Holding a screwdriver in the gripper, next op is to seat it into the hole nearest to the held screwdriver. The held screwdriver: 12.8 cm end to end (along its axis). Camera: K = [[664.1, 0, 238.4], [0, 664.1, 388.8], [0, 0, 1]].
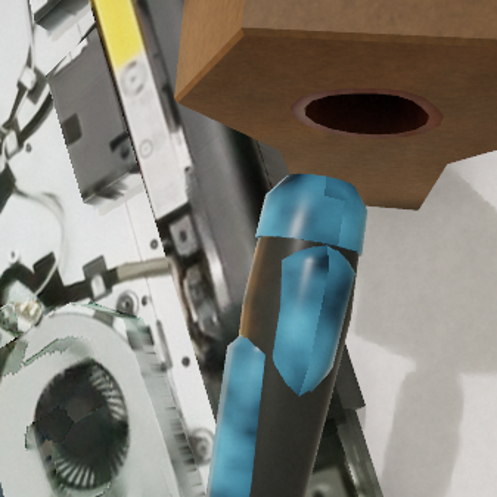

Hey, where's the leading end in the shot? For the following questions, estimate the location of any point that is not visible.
(320,182)

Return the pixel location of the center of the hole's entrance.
(366,115)

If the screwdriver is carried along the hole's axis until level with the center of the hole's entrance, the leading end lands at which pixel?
(329,111)

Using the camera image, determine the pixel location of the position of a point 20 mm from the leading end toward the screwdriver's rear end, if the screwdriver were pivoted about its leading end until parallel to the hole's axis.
(303,323)

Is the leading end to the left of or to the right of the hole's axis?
left

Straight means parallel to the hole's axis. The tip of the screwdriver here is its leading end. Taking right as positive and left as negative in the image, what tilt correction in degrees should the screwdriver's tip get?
-4°

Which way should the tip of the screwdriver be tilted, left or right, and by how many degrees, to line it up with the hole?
Left, 4 degrees

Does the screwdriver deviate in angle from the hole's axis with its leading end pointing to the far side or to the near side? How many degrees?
1° to the near side
